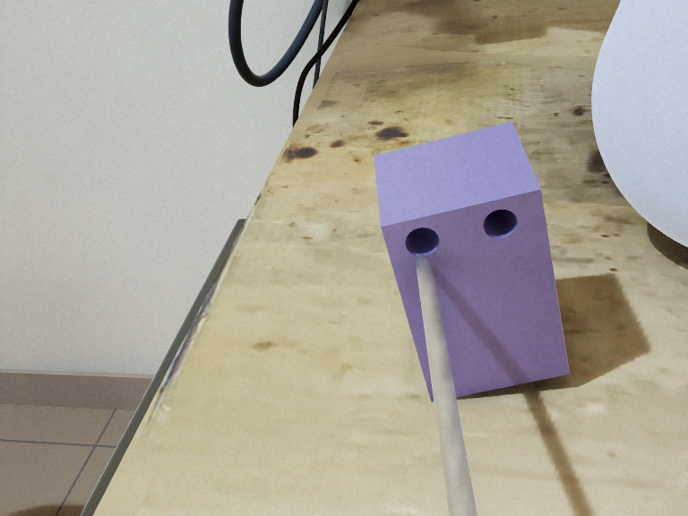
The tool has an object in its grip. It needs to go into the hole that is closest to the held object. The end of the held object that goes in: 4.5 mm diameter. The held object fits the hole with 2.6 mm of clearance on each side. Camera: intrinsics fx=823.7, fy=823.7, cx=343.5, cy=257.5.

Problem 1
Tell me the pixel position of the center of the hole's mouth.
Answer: (422, 242)
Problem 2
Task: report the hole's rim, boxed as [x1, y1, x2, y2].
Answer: [405, 227, 439, 256]
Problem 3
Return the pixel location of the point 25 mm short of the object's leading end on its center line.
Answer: (428, 292)
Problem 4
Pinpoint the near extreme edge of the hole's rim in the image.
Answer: (419, 227)
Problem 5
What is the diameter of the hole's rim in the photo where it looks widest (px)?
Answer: 34
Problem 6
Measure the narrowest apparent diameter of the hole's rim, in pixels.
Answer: 28
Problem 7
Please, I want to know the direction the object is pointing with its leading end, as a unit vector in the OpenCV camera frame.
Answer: [0.03, -0.37, 0.93]
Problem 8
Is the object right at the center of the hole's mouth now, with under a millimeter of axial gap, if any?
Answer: Yes
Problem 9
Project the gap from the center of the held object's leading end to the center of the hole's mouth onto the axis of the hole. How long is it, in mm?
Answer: 0.3 mm
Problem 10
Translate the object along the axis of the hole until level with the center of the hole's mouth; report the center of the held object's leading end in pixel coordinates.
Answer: (422, 255)
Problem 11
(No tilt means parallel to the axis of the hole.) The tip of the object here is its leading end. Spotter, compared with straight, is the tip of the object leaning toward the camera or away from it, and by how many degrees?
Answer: Away from the camera, 12°
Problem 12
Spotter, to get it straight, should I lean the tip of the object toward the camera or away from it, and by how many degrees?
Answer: Toward the camera, 12°
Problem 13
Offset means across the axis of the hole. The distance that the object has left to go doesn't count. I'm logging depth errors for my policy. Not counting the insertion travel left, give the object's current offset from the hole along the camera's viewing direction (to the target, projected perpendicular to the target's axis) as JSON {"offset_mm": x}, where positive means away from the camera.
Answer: {"offset_mm": 4.6}
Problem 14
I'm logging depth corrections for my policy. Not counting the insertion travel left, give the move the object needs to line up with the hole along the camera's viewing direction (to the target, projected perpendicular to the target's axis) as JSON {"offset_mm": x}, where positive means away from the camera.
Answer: {"offset_mm": -4.6}
